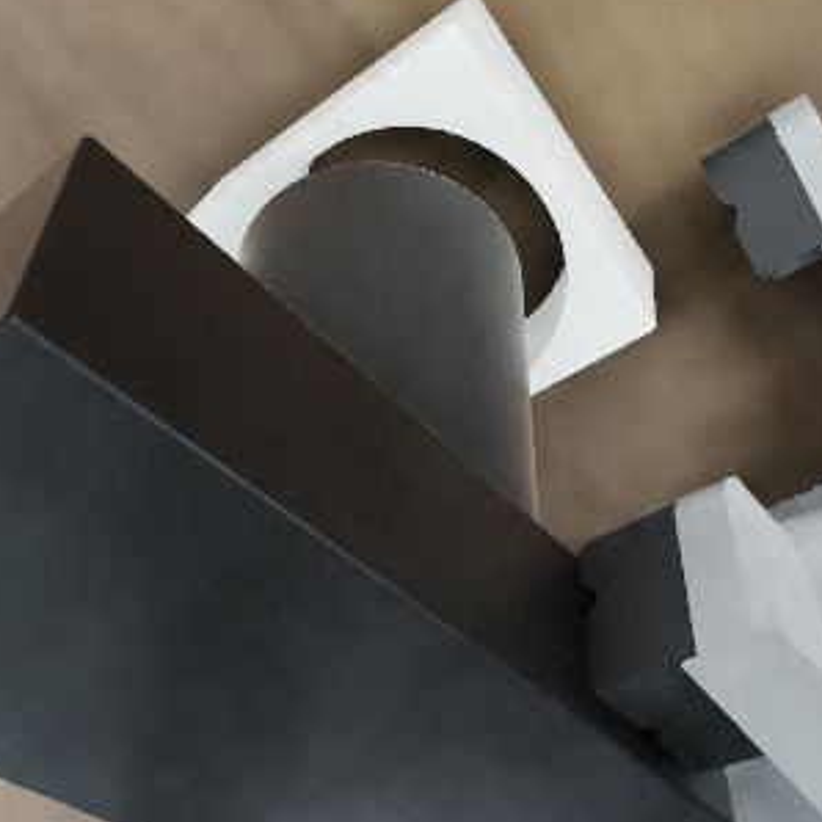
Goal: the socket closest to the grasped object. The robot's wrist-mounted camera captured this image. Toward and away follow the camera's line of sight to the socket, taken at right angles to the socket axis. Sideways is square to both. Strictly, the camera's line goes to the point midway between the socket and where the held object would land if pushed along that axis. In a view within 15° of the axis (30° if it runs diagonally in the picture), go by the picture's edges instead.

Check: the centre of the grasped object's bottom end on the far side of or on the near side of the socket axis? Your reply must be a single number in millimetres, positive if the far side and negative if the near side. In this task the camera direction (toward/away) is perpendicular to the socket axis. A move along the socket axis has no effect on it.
-2

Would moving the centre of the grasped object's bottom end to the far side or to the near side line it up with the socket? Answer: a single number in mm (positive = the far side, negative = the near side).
2

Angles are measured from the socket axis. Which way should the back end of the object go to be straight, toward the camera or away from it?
Toward the camera, by 10°.

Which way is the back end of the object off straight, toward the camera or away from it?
Away from the camera, by 10°.

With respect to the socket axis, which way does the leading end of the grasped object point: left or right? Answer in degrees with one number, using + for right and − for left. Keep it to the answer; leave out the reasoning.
-12
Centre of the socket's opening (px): x=414, y=278
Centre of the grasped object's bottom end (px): x=380, y=284
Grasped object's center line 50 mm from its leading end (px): x=356, y=613
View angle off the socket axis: 26°
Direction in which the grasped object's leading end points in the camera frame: [0.01, -0.75, 0.66]
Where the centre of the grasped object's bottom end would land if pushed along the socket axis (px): x=393, y=255
